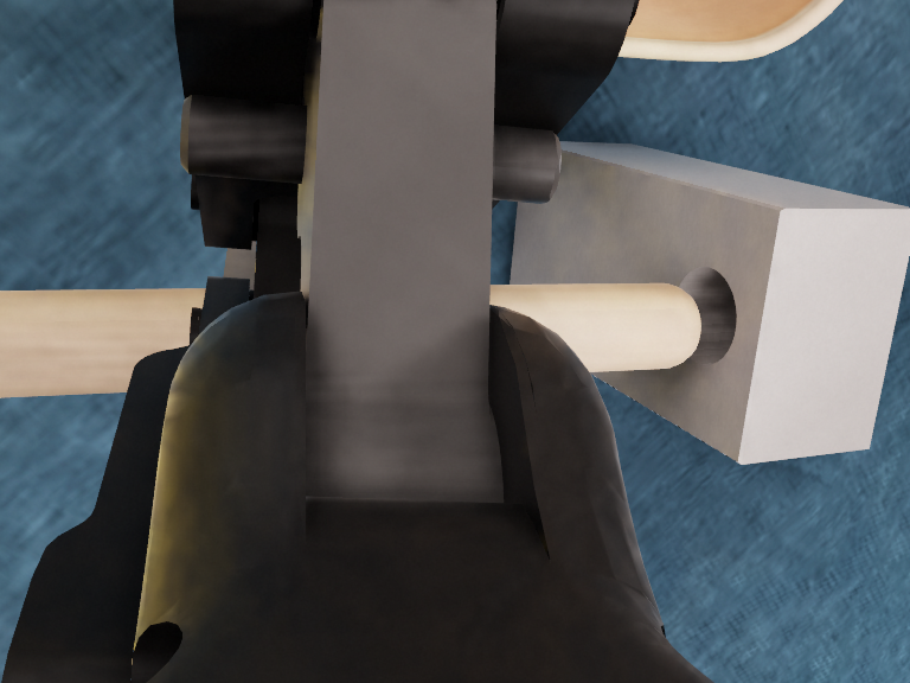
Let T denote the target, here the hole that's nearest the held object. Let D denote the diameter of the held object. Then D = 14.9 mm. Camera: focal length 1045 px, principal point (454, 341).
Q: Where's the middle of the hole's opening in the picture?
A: (703, 315)
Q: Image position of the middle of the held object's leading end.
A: (687, 325)
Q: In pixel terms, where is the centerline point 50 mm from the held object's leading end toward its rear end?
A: (424, 332)
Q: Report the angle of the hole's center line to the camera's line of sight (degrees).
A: 52°
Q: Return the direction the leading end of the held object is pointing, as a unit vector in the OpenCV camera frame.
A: [0.92, -0.03, 0.39]
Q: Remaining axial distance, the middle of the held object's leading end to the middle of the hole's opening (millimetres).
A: 3.4 mm
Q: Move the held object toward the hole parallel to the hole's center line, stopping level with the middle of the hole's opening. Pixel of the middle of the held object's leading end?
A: (702, 324)
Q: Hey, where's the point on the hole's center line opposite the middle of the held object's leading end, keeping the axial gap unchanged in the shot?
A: (688, 316)
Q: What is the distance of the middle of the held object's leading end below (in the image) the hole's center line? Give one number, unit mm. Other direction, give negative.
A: 1.5
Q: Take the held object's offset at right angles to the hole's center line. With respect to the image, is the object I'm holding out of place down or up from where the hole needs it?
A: down
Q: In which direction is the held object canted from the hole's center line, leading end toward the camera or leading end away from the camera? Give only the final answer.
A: Toward
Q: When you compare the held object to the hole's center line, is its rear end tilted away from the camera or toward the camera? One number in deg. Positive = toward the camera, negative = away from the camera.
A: -2
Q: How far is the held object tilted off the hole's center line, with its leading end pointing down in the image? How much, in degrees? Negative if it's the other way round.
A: 1
